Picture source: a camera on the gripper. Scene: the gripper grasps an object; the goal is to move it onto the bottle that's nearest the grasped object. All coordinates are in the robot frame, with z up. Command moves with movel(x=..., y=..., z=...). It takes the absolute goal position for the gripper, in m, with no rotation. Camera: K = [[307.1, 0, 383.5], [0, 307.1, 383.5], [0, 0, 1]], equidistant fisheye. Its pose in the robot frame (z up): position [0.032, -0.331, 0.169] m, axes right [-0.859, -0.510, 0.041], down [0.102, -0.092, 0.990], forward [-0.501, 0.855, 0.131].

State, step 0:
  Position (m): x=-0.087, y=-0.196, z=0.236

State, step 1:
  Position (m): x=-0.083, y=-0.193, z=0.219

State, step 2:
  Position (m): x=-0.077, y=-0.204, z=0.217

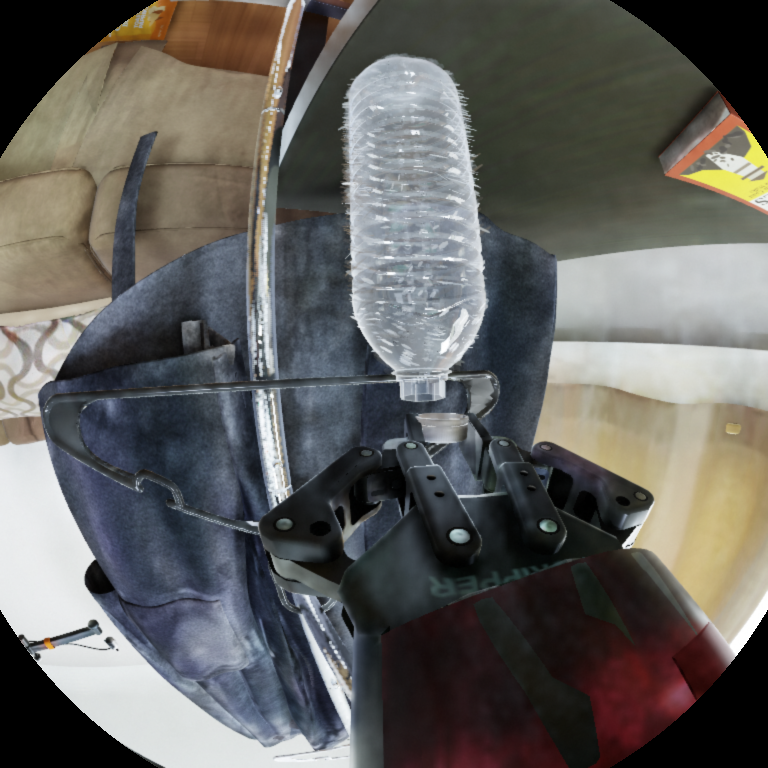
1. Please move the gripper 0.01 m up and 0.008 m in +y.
movel(x=-0.077, y=-0.196, z=0.227)
